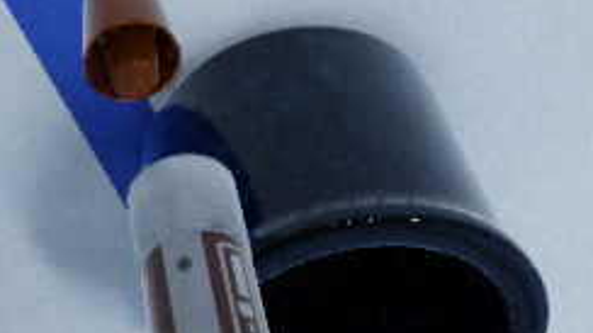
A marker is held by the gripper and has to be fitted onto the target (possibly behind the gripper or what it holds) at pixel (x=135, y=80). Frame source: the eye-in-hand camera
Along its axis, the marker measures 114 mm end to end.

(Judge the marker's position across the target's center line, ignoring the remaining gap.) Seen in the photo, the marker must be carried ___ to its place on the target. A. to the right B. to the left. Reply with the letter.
B
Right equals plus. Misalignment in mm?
4.1 mm
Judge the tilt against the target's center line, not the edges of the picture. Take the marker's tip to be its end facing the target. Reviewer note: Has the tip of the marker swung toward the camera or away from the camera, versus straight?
The tip has swung 2° toward the camera.
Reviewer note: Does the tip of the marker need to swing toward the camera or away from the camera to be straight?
The tip needs to swing 2° away from the camera.
